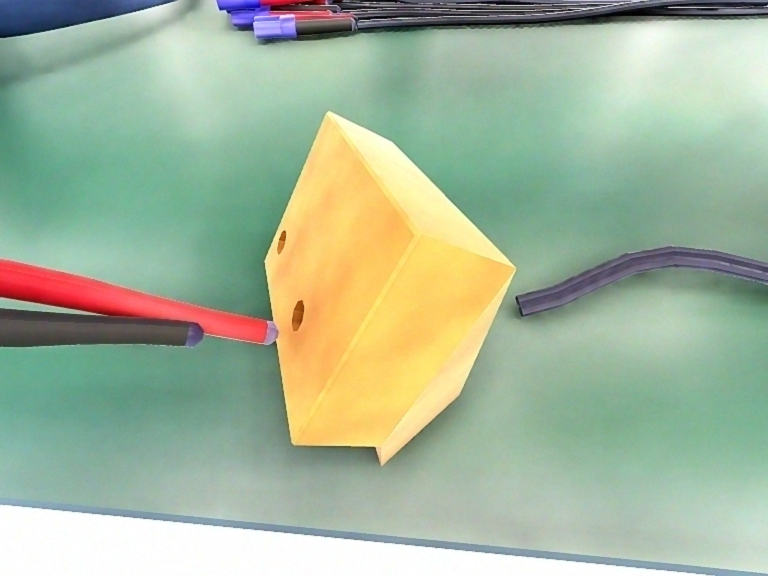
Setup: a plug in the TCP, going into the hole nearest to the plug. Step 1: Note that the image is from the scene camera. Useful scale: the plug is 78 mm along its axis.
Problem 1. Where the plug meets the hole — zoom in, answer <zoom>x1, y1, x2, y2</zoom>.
<zoom>140, 240, 350, 450</zoom>
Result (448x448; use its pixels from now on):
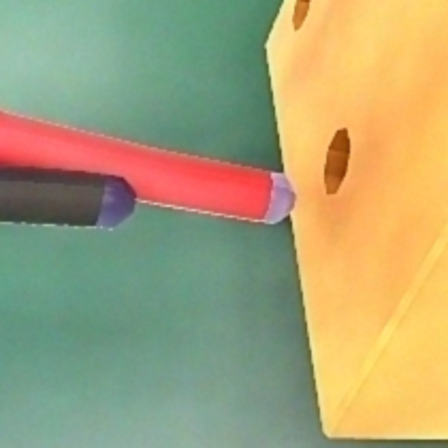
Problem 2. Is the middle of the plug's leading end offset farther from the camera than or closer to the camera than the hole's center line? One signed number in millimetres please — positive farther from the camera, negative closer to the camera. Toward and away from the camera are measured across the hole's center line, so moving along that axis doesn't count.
-1
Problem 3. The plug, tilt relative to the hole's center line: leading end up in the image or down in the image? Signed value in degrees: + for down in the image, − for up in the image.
-1.3
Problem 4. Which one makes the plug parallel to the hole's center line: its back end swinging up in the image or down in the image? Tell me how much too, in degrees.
Up, 1.3°
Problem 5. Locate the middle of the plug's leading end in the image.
(293, 200)
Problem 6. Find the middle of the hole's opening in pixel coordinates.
(336, 161)
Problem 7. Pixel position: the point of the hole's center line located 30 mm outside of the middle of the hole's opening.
(20, 100)
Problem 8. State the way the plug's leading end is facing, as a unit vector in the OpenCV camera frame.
[0.84, 0.19, 0.51]
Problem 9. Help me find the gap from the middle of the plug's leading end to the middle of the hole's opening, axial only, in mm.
4 mm
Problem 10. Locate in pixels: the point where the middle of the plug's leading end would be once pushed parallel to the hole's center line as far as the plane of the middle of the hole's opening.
(330, 206)
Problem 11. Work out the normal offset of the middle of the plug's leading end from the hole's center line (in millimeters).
5 mm
